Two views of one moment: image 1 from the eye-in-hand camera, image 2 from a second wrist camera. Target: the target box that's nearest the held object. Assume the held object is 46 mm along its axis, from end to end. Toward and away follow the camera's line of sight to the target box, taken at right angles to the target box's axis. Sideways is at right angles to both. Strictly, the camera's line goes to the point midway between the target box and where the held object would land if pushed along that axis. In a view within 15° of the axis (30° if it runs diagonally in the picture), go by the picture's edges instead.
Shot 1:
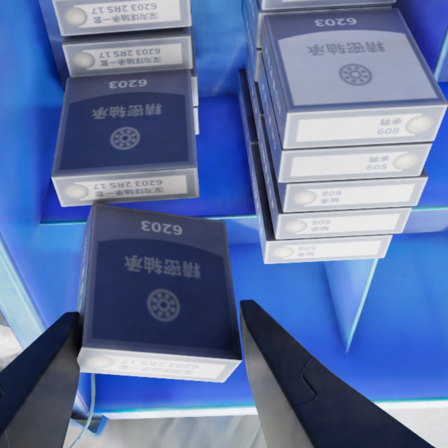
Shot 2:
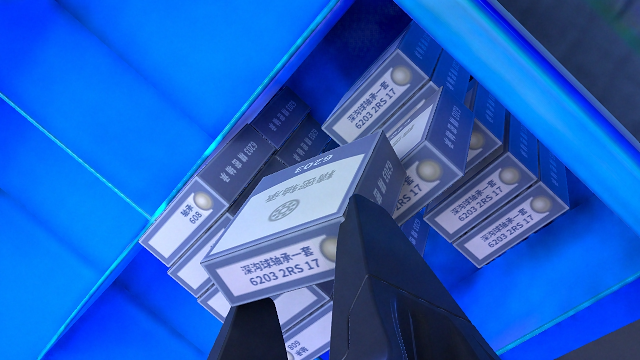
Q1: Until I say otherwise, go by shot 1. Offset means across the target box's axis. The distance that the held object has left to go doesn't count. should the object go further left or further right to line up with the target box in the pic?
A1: further left
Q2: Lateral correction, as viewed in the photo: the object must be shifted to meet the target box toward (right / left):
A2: Left
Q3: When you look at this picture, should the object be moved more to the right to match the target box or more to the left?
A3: left
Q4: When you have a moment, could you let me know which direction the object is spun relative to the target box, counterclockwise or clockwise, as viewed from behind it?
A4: Clockwise
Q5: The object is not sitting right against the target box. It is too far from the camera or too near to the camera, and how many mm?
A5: Too near to the camera, by 2.0 mm.
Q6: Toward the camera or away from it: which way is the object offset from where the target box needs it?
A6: Toward
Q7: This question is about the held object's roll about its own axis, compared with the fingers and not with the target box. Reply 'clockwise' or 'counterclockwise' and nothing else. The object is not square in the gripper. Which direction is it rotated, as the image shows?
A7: clockwise
